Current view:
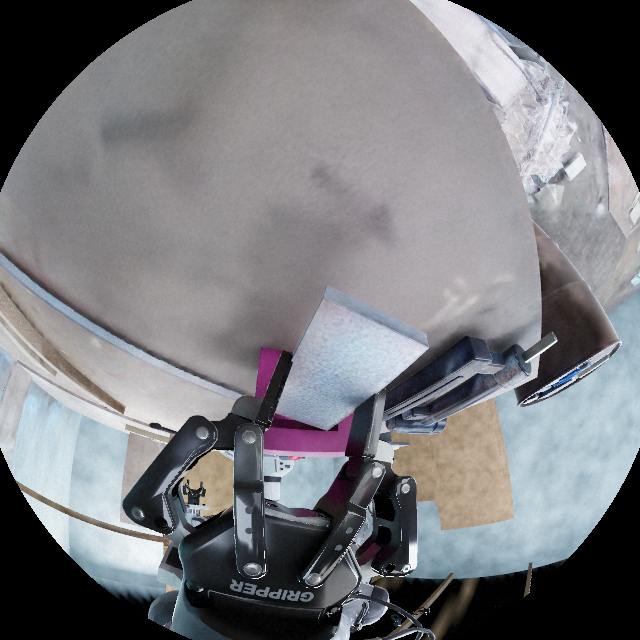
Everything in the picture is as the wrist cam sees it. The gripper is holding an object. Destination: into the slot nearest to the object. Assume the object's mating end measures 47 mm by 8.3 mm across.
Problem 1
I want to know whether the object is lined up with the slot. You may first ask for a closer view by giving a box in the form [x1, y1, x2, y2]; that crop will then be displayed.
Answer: [220, 240, 410, 430]
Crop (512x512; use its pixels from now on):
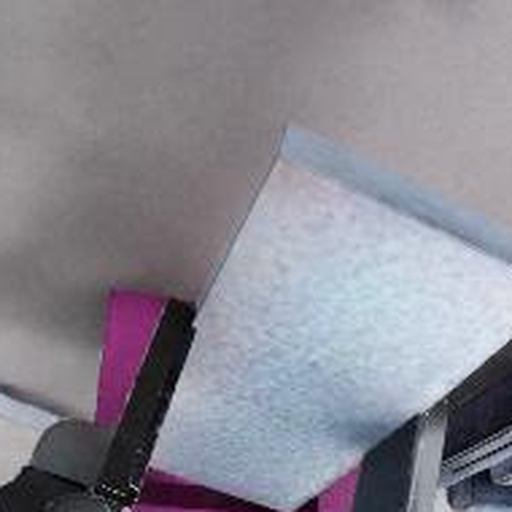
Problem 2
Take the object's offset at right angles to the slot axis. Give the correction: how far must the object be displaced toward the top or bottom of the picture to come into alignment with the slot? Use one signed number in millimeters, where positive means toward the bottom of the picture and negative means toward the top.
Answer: +1.6 mm
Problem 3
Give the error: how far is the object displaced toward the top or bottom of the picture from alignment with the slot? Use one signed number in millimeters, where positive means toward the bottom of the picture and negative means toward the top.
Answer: -1.6 mm
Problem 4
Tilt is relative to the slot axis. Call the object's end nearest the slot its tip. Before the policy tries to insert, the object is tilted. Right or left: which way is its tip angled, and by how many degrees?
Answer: Left, 5 degrees
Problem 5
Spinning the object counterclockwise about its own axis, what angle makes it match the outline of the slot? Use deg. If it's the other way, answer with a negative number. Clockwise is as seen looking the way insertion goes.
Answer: 14
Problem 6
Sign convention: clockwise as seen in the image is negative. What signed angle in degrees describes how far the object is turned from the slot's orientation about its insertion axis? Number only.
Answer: -14
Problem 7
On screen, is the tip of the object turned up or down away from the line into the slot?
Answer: down
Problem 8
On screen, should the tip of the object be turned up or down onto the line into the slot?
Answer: up
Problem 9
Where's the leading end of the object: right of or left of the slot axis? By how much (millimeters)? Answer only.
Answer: Left, 6.1 mm
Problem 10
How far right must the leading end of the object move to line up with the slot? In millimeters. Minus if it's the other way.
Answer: 6.1
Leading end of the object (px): (212, 474)
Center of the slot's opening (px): (228, 487)
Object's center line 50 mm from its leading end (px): (283, 395)
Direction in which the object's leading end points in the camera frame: [-0.36, 0.64, 0.67]
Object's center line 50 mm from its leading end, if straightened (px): (264, 417)
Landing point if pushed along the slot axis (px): (207, 480)
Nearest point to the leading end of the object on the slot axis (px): (234, 482)
